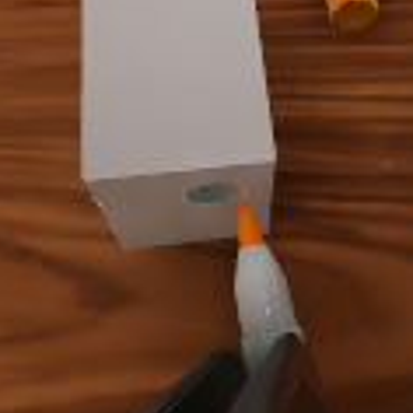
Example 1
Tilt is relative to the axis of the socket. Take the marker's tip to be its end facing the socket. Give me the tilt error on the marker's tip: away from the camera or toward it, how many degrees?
Toward the camera, 14°
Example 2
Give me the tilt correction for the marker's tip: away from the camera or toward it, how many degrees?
Away from the camera, 14°
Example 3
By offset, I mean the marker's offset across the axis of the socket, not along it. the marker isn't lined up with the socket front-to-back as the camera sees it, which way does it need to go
back, away from the camera
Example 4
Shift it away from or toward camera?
Away
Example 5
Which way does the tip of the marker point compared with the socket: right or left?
Left
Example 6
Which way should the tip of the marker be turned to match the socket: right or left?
Right
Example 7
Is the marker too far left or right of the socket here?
right
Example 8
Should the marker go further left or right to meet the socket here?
left
